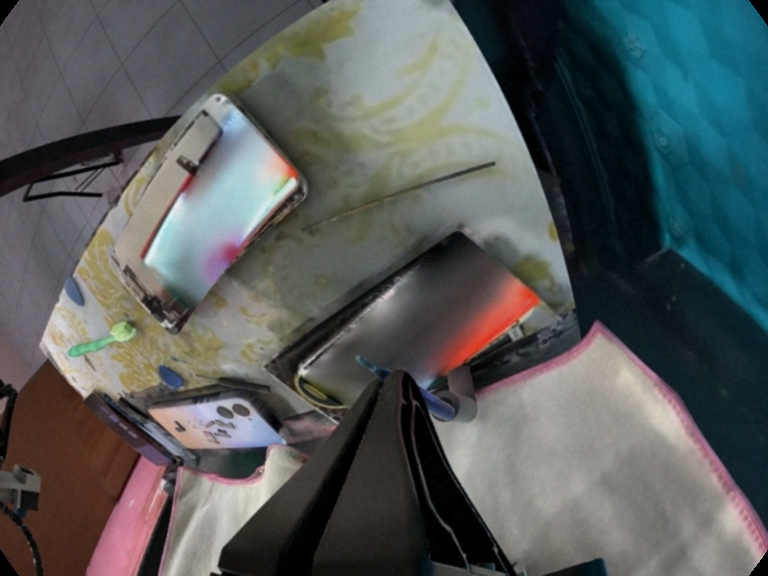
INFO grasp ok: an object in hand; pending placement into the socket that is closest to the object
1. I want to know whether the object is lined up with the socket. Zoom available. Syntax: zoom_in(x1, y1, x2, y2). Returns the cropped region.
zoom_in(400, 360, 500, 460)
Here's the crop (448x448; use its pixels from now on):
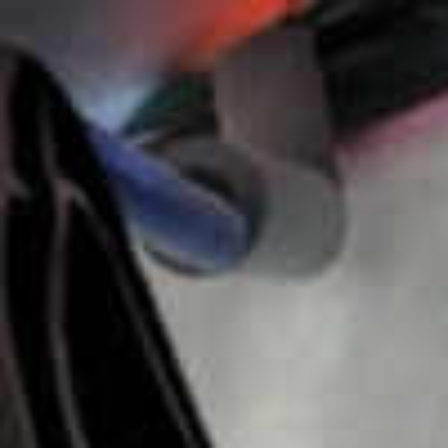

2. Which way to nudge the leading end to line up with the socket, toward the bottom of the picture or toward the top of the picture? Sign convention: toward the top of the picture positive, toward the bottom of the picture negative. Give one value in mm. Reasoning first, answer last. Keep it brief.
Leading end at [213, 237], socket at [197, 206]
Gap along the axis ≈ 1.7 mm
Pushed straight in, it lands at [217, 237]
Its miss has a component of 26.7 px toward the bottom of the picture
Scale that way ≈ 8.36 px/mm
Offset = 26.7 / 8.36 = 3.2 mm
Answer: 3.2

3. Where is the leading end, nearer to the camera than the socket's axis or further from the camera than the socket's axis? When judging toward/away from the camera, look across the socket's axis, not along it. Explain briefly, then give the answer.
Leading end at [213, 237], socket at [197, 206]
Gap along the axis ≈ 1.7 mm
Pushed straight in, it lands at [217, 237]
Its miss has a component of 26.5 px nearer to the camera
Scale that way ≈ 7.93 px/mm
Offset = 26.5 / 7.93 = 3.3 mm
Answer: Nearer

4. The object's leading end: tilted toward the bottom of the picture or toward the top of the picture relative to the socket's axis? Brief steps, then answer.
Leading end at [213, 237]
30 mm back along its center line: [127, 186]
If it were straight, that would be at [113, 220]
The difference has a component of 36.2 px toward the top of the picture
At about 10.06 px/mm, that's 36.2 / 10.06 = 3.6 mm
Its rear end leans asin(3.6 / 30) = 7° that way, so its leading end points toward the bottom of the picture
Answer: Down

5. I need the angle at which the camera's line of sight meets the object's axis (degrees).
19

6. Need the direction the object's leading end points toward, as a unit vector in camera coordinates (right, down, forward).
[0.45, 0.50, 0.74]

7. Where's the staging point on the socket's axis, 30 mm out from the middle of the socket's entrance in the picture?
[96, 184]
